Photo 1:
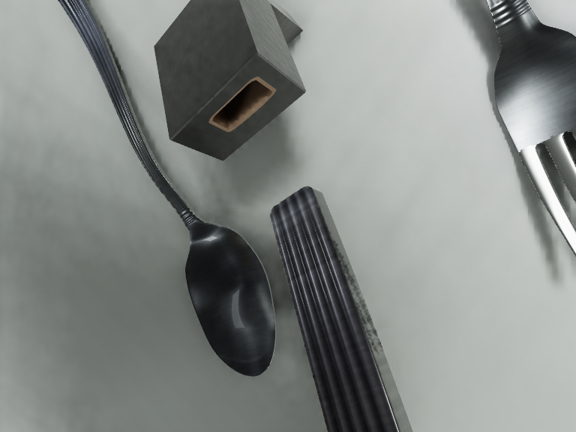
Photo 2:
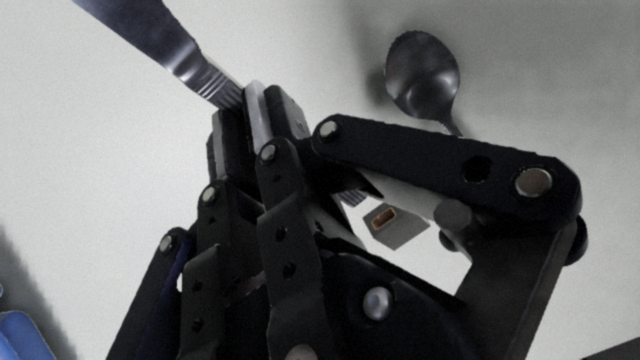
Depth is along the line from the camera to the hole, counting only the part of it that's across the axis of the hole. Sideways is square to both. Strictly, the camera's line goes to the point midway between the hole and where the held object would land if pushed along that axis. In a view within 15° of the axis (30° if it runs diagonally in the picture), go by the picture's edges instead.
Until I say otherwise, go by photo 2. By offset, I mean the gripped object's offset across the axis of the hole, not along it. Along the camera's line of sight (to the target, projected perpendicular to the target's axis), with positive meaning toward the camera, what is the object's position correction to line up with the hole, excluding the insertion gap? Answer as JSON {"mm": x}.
{"mm": 6.0}
